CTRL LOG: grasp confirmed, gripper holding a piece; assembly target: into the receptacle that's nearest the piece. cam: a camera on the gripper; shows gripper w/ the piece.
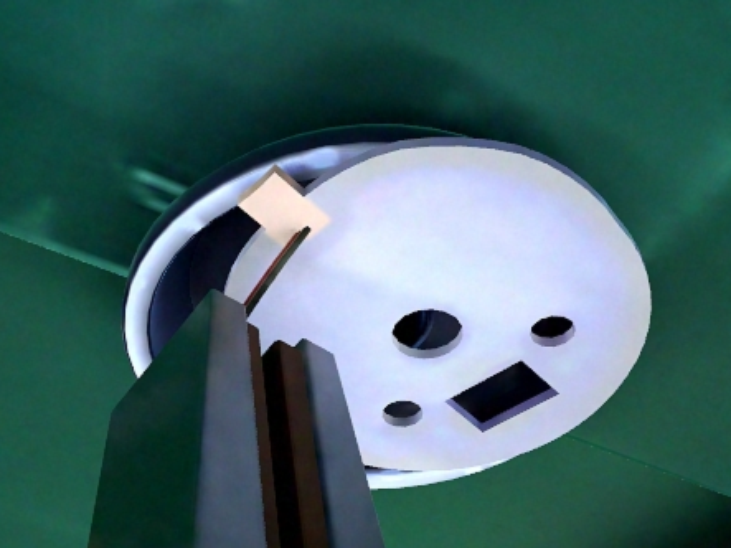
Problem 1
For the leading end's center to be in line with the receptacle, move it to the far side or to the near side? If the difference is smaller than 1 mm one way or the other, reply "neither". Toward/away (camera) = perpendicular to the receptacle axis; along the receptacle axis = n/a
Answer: far side

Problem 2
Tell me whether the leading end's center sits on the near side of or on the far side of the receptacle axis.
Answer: near side

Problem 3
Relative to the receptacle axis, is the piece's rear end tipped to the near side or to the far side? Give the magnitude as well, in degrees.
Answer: near side, 1°

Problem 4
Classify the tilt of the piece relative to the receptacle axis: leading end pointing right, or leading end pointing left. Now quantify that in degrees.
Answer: 0°

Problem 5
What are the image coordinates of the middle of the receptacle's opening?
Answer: [367, 345]

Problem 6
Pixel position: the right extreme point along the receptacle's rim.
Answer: [596, 334]

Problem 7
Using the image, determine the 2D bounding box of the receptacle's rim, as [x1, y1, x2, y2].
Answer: [151, 172, 593, 475]

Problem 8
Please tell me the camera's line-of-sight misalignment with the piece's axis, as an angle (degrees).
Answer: 45°

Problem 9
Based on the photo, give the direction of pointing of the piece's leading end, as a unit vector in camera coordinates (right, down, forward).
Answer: [0.07, -0.75, 0.66]

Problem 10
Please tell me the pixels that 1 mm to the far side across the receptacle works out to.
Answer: 5.1

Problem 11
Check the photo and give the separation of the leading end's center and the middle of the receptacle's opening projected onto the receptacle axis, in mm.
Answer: 4 mm

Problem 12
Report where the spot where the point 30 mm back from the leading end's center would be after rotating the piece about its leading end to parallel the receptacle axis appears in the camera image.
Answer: [425, 514]

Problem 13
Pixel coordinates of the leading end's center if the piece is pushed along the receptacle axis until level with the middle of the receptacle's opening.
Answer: [412, 298]
